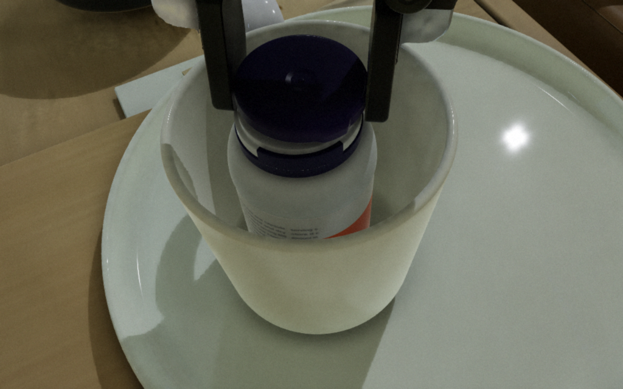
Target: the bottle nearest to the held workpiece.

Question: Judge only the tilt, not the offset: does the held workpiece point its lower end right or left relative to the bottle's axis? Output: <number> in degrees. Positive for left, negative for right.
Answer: 2

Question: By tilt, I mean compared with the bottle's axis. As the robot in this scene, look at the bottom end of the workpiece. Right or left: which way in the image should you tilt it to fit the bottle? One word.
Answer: right

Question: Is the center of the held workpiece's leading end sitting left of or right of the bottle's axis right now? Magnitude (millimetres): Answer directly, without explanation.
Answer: right, 1.9 mm

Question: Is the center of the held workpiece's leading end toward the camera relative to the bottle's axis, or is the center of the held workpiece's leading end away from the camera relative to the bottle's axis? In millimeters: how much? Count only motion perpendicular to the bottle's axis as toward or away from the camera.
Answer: away, 1.5 mm

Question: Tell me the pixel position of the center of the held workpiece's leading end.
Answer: [302, 92]

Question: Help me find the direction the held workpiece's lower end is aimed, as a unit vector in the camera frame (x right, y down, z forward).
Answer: [0.01, 0.53, 0.85]

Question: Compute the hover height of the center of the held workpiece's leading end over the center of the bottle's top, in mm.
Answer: 2.3 mm

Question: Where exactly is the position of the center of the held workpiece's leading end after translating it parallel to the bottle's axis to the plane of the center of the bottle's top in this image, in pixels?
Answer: [303, 97]
